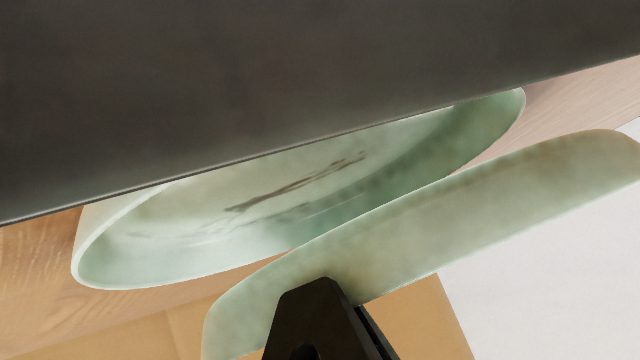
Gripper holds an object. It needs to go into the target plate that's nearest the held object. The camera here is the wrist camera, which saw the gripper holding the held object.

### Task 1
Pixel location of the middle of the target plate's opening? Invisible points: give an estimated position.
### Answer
x=312, y=206

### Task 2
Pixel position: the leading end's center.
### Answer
x=400, y=228

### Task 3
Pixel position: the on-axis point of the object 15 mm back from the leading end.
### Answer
x=416, y=261

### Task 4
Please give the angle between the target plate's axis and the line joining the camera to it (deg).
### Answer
78

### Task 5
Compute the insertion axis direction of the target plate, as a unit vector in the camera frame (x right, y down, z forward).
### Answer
[-0.37, -0.89, 0.26]

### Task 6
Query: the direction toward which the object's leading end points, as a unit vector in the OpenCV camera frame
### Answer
[-0.39, -0.88, 0.26]

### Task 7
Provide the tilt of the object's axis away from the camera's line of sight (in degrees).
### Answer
84

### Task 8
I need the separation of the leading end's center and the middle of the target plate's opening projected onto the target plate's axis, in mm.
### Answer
22.1

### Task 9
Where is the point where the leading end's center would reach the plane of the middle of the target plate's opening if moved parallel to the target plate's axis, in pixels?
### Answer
x=379, y=181

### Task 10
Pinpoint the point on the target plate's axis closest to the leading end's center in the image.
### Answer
x=331, y=255

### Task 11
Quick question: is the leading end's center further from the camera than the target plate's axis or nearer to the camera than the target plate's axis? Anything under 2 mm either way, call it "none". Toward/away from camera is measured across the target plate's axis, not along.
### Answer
further

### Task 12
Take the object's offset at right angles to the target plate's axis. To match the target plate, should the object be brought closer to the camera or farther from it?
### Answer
Closer

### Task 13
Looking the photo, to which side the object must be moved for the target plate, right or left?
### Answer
Left

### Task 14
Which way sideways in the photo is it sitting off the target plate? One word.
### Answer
right

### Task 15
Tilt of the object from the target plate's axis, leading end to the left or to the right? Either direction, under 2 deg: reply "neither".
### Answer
neither

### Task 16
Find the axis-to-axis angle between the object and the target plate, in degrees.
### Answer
1
